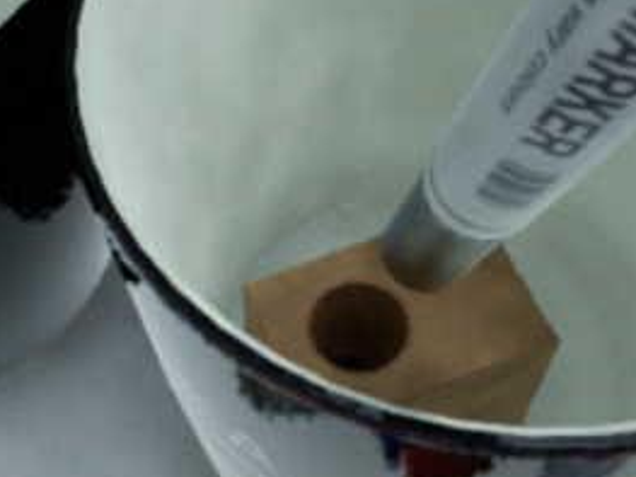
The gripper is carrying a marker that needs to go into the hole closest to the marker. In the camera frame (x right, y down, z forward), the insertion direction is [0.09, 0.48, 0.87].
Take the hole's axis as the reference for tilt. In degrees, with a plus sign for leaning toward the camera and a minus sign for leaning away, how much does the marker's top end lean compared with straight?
+17°
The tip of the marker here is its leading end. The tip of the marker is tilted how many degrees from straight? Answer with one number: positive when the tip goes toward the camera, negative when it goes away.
-17°
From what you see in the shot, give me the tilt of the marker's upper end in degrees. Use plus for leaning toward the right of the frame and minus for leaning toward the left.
7°
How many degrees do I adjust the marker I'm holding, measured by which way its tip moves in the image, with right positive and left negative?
7°
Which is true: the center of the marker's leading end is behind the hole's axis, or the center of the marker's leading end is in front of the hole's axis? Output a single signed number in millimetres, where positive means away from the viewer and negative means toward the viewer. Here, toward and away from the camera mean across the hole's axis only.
-4
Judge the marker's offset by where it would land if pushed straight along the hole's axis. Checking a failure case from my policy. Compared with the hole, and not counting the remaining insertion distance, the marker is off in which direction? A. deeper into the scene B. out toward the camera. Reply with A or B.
B
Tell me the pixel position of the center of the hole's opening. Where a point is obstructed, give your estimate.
(358, 326)
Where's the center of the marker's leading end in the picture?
(424, 249)
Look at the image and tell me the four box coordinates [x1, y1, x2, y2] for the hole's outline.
[308, 283, 408, 371]
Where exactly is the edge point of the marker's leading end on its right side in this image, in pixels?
(469, 258)
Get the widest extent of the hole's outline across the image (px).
100 px
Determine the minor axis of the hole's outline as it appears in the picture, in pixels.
87 px
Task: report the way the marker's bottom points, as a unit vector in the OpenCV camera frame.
[0.04, 0.19, 0.98]
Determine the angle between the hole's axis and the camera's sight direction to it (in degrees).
27°
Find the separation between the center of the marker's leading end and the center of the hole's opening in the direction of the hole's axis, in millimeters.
29 mm
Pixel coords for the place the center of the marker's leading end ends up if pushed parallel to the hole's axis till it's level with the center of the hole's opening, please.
(400, 358)
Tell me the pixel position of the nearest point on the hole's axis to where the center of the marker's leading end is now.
(374, 214)
